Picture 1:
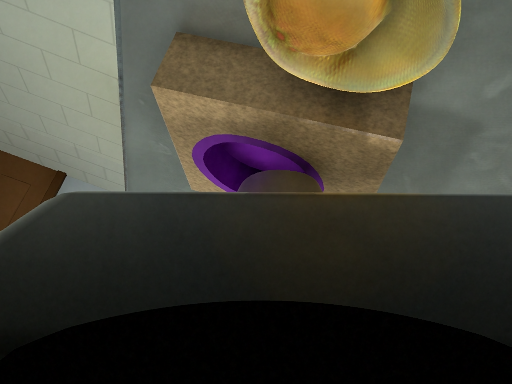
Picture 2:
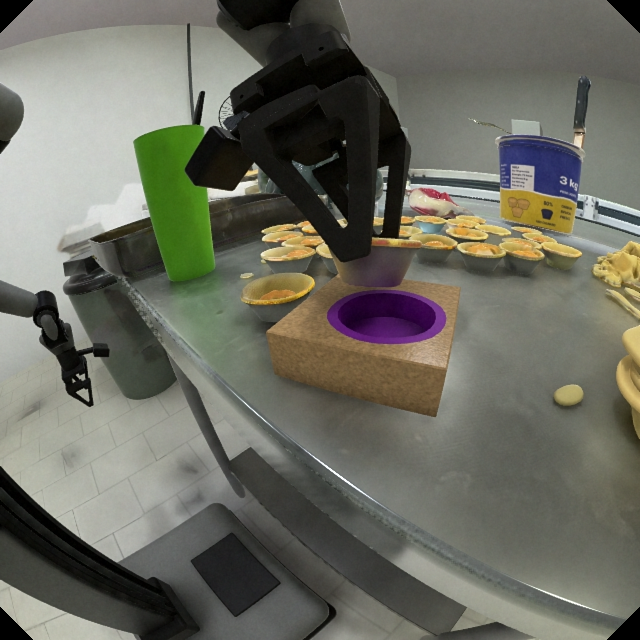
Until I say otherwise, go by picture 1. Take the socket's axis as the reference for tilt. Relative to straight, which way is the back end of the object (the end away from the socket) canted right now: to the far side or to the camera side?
Camera side
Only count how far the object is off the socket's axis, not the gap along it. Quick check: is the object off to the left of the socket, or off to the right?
It's off to the right.
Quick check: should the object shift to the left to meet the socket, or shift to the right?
It should shift to the left.
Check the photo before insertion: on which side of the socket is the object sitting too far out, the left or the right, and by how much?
The right, 10.6 mm
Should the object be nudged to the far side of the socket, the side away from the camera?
Yes
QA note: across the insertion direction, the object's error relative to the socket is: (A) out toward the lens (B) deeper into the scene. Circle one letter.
A
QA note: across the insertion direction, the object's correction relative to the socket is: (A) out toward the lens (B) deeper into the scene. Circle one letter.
B
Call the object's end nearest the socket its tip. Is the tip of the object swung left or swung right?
It's swung left.
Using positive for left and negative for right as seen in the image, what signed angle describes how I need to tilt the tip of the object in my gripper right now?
-15°
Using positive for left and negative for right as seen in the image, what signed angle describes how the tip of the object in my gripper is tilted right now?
15°
